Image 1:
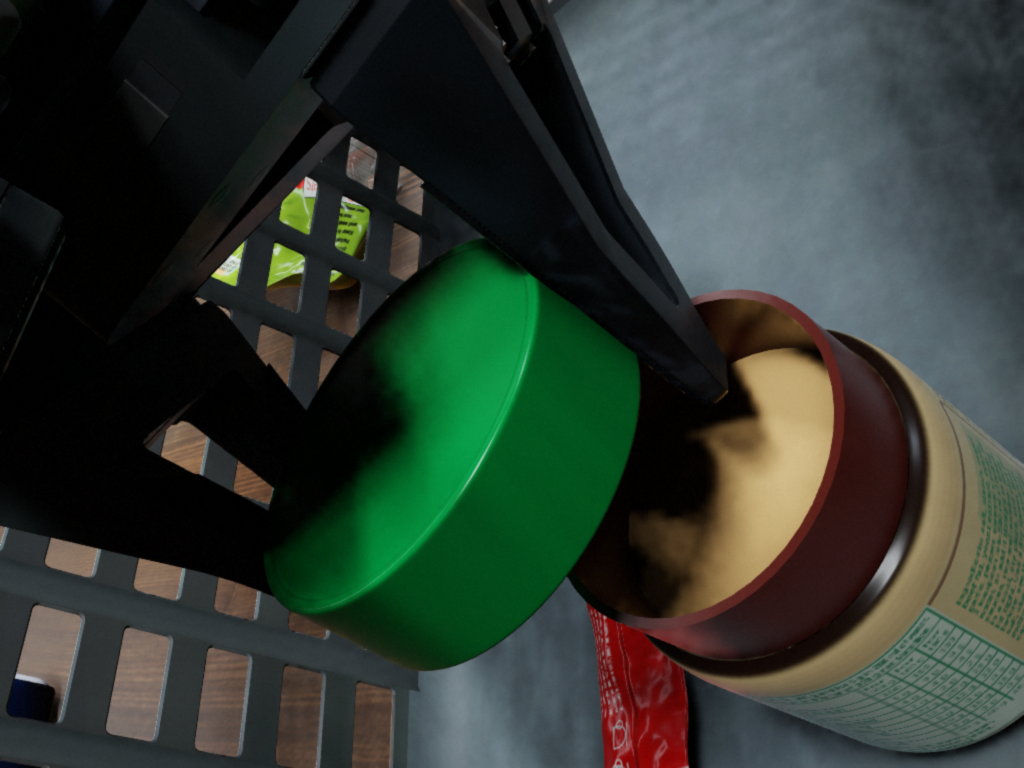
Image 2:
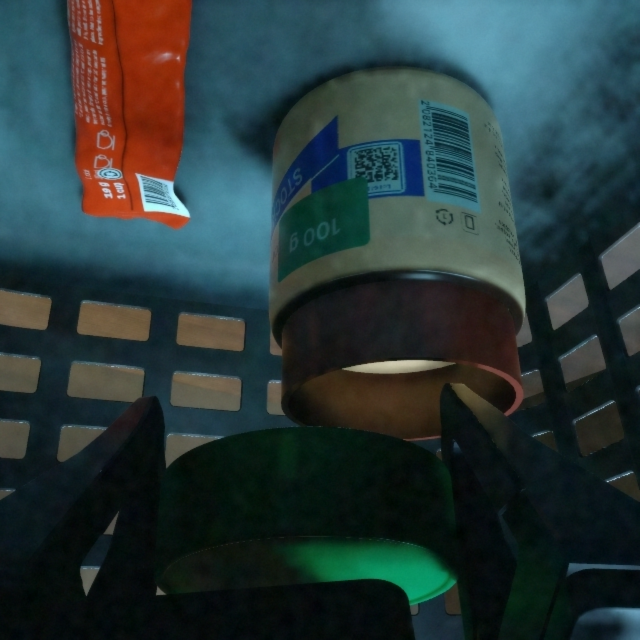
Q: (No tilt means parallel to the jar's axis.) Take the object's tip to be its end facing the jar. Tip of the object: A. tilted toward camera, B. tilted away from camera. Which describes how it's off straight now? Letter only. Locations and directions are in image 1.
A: A

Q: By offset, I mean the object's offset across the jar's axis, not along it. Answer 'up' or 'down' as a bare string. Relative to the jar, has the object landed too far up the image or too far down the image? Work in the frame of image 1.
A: down

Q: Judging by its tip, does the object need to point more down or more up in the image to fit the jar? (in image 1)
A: up

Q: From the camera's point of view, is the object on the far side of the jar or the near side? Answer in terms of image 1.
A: The far side

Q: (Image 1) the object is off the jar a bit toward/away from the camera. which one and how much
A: away, 14.5 mm

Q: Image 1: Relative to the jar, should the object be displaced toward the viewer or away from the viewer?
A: Toward the viewer
